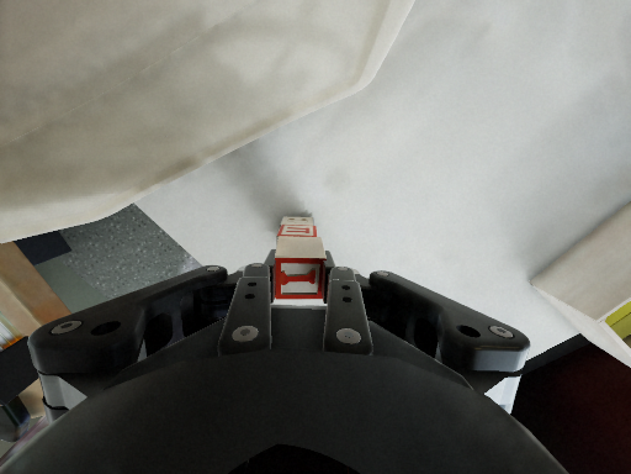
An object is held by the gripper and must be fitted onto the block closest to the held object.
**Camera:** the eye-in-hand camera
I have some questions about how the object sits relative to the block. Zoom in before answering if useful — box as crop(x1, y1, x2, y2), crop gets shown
crop(250, 180, 380, 310)
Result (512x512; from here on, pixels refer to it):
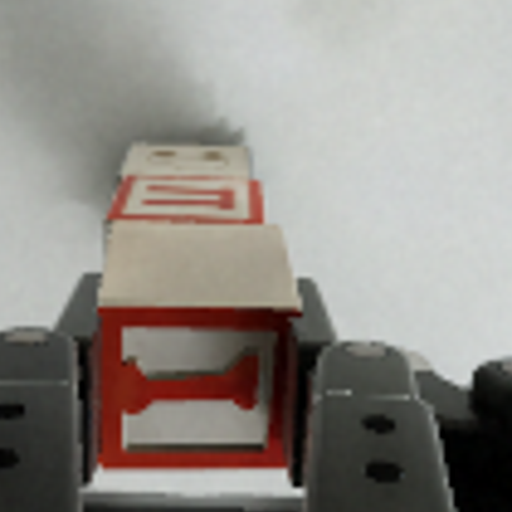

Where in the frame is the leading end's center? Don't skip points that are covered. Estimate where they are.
(195, 295)

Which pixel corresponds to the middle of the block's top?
(183, 296)

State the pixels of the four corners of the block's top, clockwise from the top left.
(102, 217), (268, 223), (259, 370), (104, 365)

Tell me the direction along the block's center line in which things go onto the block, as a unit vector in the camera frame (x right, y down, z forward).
[-0.03, -0.33, 0.94]

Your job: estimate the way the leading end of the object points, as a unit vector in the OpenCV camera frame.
[-0.08, -0.42, 0.90]

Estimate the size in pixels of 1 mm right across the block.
5.3

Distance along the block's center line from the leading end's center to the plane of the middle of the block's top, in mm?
5 mm

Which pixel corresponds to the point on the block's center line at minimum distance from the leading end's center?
(182, 307)

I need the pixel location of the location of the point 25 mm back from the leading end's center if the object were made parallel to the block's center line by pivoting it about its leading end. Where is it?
(188, 361)

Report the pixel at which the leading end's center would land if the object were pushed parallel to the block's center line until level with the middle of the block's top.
(196, 284)

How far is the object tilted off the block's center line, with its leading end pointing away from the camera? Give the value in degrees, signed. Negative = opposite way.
-5

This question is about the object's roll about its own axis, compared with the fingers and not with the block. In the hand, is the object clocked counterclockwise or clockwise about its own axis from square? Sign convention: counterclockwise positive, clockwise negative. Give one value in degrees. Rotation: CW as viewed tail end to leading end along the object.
0
